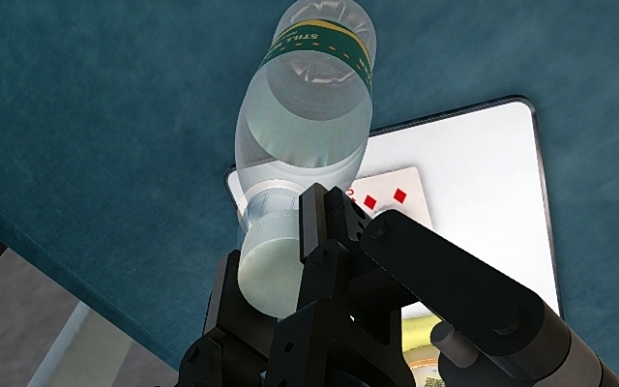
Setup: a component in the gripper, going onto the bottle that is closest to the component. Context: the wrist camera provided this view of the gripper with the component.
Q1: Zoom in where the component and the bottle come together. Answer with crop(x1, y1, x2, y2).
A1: crop(200, 110, 400, 310)
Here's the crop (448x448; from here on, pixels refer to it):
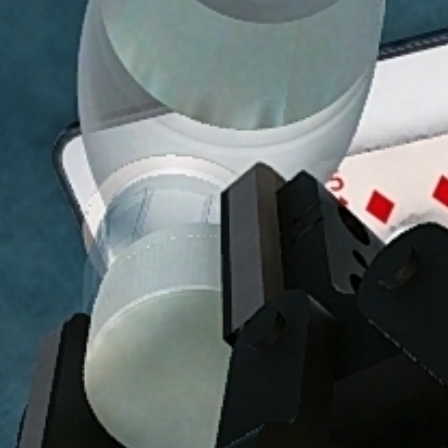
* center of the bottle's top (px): (163,305)
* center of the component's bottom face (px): (202,311)
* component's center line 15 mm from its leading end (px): (200,377)
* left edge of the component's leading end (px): (97,293)
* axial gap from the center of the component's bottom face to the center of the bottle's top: 4.3 mm
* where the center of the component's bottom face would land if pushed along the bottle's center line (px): (206,293)
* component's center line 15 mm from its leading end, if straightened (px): (188,379)
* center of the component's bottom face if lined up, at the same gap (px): (158,323)
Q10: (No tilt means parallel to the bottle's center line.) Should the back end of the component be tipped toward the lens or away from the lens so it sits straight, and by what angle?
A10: Away from the lens, 3°
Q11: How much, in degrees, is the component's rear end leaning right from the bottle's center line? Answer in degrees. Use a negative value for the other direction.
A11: 6
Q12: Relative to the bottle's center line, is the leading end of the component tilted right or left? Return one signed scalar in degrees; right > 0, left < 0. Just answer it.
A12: -6
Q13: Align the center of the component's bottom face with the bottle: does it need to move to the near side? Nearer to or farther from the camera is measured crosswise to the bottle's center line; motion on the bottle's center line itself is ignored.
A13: no
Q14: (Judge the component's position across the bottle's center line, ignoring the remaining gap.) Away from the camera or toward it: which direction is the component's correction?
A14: Away from the camera.
